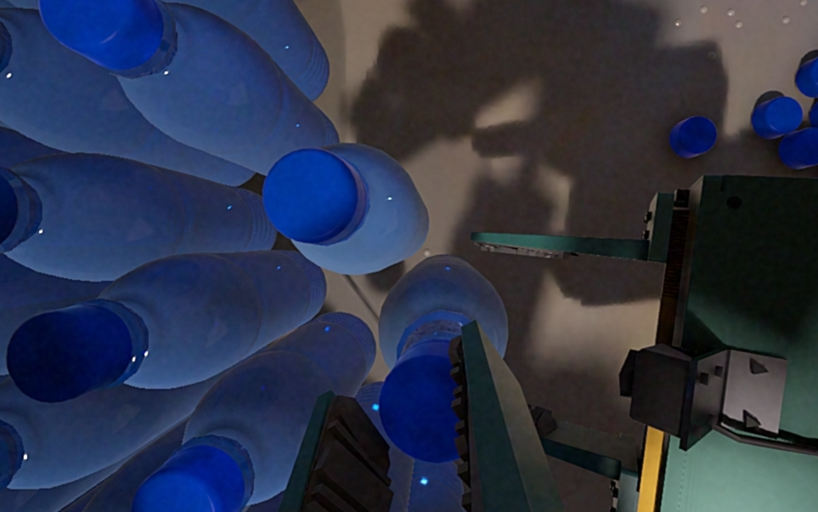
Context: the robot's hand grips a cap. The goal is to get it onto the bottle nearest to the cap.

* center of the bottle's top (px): (442, 372)
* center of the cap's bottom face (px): (440, 388)
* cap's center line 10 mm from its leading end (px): (433, 405)
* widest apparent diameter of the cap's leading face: 105 px
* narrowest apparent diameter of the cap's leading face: 96 px
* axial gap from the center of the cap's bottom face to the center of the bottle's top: 5.6 mm
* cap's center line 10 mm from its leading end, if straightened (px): (440, 402)
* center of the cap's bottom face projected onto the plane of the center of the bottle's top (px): (440, 382)

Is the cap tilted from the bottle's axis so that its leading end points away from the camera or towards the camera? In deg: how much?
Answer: towards, 5 deg

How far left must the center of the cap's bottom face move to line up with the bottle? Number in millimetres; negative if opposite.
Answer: -0.5

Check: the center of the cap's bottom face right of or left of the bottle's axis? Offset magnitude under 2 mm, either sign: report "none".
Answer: none

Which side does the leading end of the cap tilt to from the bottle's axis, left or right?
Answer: right

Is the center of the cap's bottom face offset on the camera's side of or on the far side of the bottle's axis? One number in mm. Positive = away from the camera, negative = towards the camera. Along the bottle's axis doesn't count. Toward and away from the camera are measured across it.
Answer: 2.9
